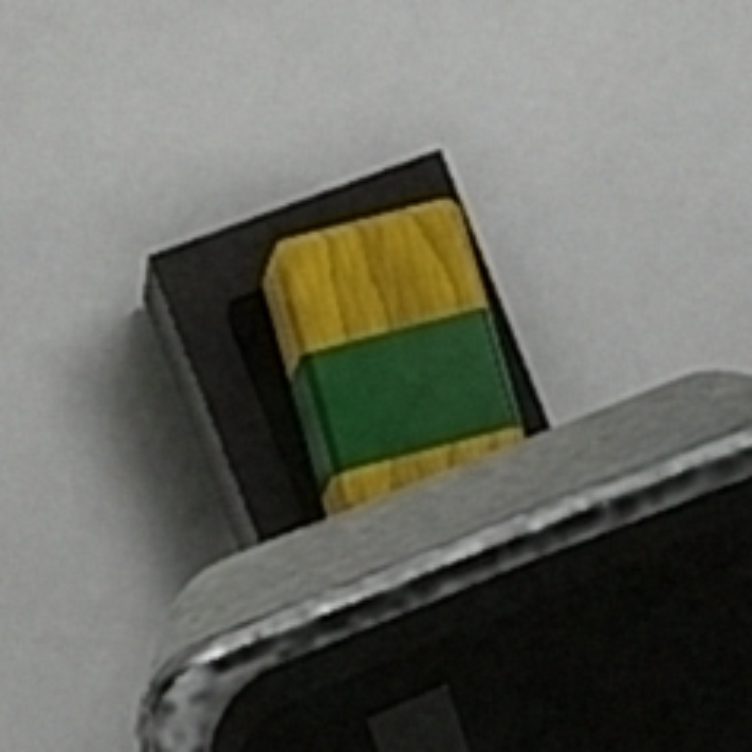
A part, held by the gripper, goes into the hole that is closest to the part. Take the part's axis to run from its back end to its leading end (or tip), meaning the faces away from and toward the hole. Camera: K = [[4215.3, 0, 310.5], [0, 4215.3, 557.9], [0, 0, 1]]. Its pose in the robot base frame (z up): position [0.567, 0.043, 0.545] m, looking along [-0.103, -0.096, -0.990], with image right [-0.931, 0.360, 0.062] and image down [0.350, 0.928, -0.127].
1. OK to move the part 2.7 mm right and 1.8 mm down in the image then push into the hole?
Not yet. That move goes the wrong way. Twist the part 6 deg counterclockwise, as seen from its back end. Shift the part 2.7 mm left and 1.8 mm down in the image. Then slide it straight in.
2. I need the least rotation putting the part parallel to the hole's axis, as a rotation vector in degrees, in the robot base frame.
[0, 1, 0]
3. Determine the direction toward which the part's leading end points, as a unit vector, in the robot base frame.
[0.01, 0.00, -1.00]
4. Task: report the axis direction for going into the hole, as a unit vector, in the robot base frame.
[0.00, 0.00, -1.00]
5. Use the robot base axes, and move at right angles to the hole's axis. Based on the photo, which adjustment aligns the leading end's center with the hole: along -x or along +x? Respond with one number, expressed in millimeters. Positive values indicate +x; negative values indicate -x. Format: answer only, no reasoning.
+3.2
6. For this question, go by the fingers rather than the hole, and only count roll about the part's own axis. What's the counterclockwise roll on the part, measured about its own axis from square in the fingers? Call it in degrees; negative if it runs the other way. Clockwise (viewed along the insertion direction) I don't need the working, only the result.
-6
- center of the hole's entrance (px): (374, 432)
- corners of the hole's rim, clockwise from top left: (220, 302), (401, 235), (529, 562), (347, 631)
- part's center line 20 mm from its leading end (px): (410, 392)
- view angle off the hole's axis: 10 deg
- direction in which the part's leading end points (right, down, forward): [-0.08, 0.13, 0.99]
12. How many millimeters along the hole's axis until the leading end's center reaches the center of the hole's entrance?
Can't tell exactly from nearly end-on: about 0 to 17 mm. A look from the side would help.
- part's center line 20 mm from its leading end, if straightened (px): (408, 392)
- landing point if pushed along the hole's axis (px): (395, 419)
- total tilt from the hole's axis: 1 deg
